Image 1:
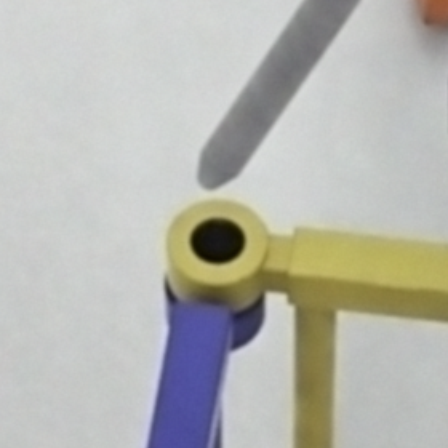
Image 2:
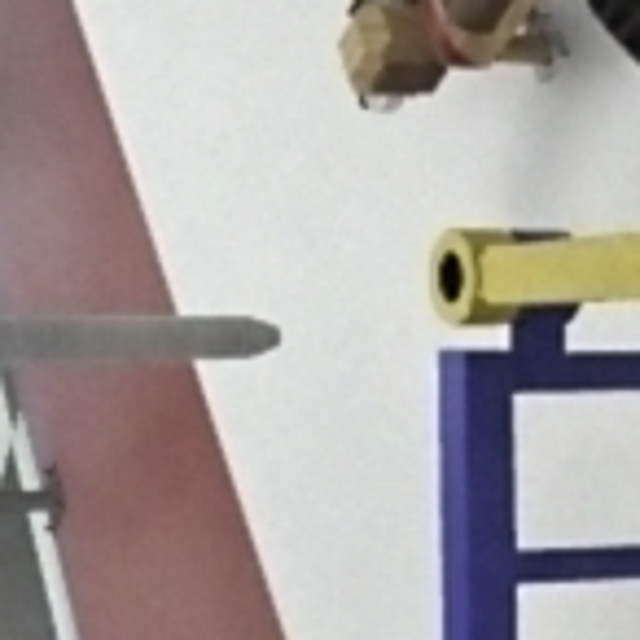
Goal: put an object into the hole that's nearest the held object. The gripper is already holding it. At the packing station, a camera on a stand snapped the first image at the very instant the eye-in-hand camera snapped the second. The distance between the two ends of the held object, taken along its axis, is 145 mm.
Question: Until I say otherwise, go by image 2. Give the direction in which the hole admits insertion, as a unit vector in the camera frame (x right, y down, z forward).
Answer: [0.96, 0.01, 0.29]

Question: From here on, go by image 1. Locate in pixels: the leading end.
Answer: [208, 179]

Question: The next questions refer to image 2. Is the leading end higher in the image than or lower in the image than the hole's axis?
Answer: lower

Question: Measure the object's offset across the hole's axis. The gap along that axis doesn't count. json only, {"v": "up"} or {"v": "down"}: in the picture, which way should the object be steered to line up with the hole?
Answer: {"v": "up"}

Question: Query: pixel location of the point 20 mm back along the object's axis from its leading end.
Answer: [161, 338]

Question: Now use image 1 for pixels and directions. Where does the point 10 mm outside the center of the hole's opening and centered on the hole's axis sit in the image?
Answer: [217, 200]

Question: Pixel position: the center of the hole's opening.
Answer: [217, 241]

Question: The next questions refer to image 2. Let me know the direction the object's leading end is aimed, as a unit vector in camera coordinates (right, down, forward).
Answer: [0.80, 0.03, 0.60]

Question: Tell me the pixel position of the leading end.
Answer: [273, 337]

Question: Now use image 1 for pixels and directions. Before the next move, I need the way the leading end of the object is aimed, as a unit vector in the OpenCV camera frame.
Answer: [-0.36, 0.45, 0.82]

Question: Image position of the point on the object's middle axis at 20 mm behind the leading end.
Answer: [260, 103]

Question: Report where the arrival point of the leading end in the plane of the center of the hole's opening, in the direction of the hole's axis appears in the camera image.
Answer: [210, 291]

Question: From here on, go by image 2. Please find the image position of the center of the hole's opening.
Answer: [450, 277]

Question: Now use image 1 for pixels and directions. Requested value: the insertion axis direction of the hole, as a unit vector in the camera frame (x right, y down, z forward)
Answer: [-0.02, 0.52, 0.85]

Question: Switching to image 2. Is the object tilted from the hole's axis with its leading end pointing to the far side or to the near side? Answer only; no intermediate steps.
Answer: far side

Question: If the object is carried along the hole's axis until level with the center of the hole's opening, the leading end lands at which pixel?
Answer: [452, 335]
